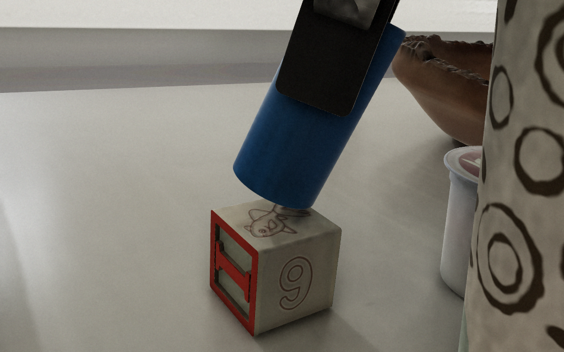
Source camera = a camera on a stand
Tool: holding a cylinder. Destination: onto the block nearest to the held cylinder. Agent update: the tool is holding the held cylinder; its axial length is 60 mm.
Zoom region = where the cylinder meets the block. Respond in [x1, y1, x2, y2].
[140, 70, 390, 320]
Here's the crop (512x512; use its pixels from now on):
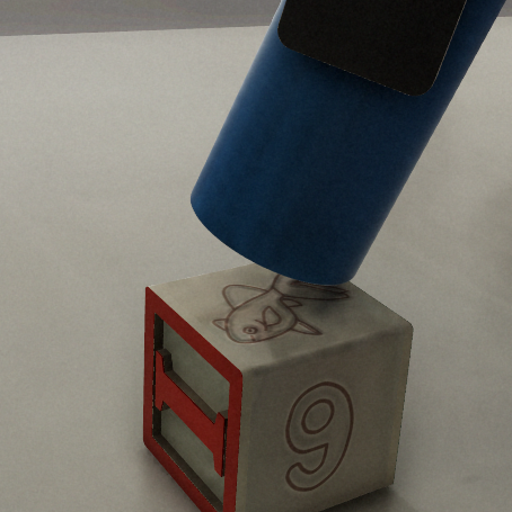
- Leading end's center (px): [273, 234]
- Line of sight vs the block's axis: 63°
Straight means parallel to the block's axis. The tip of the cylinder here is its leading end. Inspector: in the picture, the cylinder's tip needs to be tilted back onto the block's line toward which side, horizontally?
Right
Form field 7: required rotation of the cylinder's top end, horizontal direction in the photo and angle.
Left, 22°
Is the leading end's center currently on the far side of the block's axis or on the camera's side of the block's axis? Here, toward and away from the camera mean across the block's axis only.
Far side
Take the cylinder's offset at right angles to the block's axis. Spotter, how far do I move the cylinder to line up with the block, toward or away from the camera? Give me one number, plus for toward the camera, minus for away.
+9.8 mm
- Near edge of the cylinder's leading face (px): [270, 272]
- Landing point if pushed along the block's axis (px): [270, 275]
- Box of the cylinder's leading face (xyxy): [188, 185, 354, 286]
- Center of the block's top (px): [276, 303]
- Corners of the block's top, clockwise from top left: [143, 283], [303, 249], [415, 324], [242, 372]
